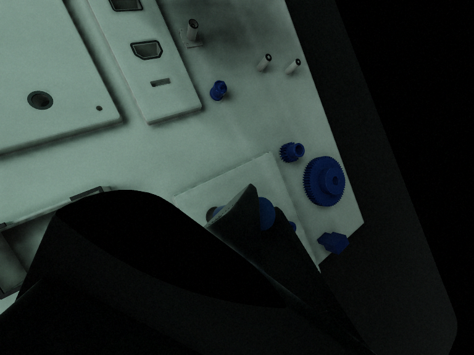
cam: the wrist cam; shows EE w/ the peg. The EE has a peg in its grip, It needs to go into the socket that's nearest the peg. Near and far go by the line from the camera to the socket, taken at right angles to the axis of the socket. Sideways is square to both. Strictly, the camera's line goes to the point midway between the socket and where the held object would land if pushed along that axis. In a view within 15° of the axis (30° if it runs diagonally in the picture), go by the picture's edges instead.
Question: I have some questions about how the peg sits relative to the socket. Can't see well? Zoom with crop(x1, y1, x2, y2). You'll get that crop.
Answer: crop(180, 170, 280, 270)
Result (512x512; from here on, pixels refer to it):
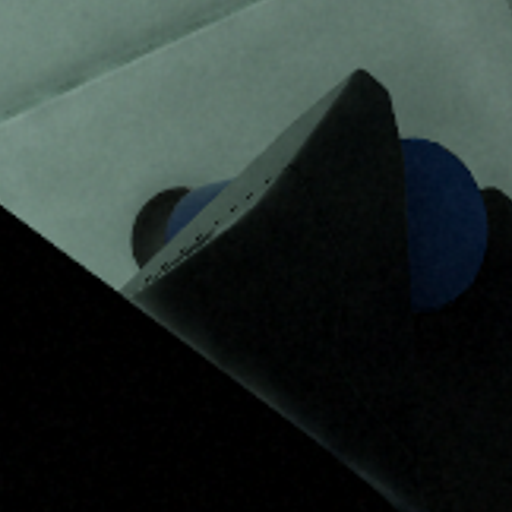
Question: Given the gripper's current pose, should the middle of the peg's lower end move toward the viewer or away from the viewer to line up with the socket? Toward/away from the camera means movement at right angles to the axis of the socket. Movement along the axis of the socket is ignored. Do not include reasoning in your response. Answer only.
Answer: away
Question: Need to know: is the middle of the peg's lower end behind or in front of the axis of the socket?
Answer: in front
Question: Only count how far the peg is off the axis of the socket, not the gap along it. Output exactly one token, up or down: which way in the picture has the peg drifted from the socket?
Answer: up
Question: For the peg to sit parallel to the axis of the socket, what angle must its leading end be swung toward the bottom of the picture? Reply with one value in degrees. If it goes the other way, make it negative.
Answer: -11.1
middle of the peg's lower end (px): (217,240)
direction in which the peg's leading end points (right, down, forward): [-0.45, 0.23, 0.86]
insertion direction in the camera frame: [-0.39, 0.05, 0.92]
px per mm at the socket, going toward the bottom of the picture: 6.0
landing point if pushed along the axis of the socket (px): (159,212)
